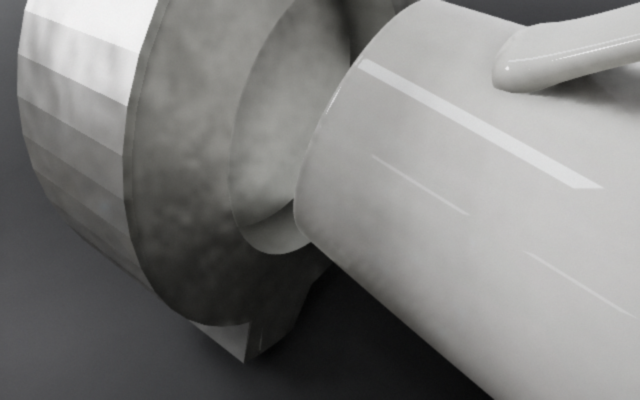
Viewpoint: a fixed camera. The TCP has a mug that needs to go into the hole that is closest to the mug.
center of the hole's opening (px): x=330, y=128
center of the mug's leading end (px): x=373, y=129
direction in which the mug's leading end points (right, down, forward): [-0.78, -0.53, 0.33]
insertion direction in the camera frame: [-0.81, -0.39, 0.45]
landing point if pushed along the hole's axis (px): x=343, y=118
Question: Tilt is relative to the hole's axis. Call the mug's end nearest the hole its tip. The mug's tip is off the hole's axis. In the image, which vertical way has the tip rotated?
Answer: Up
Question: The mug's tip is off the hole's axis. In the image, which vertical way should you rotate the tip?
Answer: Down
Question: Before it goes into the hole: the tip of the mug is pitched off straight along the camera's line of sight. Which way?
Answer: Toward the lens
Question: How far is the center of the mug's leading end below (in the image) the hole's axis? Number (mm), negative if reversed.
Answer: -4
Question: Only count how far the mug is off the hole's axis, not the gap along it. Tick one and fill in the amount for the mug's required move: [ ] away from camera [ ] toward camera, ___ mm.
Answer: Toward camera, 5 mm
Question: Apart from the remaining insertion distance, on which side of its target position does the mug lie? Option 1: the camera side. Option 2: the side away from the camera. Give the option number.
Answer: 2
